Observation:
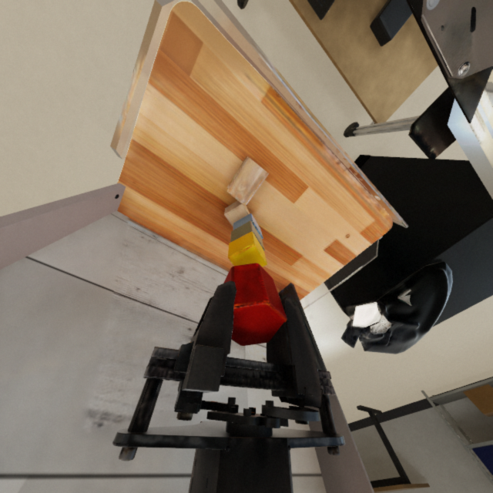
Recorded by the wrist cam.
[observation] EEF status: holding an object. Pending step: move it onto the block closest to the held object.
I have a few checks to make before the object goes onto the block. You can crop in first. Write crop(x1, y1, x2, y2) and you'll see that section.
crop(180, 220, 320, 360)
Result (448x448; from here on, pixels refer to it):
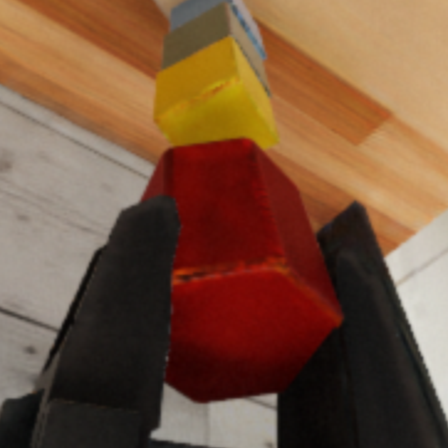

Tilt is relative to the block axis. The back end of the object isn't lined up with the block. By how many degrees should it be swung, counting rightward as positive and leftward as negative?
-1.9°

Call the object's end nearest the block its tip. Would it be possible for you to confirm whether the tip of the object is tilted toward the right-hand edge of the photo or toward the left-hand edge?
It is tilted toward the left-hand edge.

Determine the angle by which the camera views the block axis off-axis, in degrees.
36.7°

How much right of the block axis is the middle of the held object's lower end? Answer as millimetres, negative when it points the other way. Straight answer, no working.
-2

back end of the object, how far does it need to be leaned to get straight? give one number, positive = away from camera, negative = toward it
+3.4°

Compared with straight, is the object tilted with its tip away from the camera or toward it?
It's tilted with its tip away from the camera.

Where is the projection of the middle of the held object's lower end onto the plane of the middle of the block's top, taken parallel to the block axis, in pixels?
(211, 139)

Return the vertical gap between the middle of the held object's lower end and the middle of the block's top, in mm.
26 mm

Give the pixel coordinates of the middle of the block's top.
(217, 133)

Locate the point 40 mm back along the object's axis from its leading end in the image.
(234, 338)

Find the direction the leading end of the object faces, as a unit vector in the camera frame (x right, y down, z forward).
[-0.08, -0.46, 0.88]

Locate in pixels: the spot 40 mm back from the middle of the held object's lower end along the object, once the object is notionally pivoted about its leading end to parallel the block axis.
(228, 346)

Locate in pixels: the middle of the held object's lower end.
(216, 200)

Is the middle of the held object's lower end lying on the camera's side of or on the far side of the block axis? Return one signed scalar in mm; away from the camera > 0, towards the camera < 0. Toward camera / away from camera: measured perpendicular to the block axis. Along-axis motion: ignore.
2
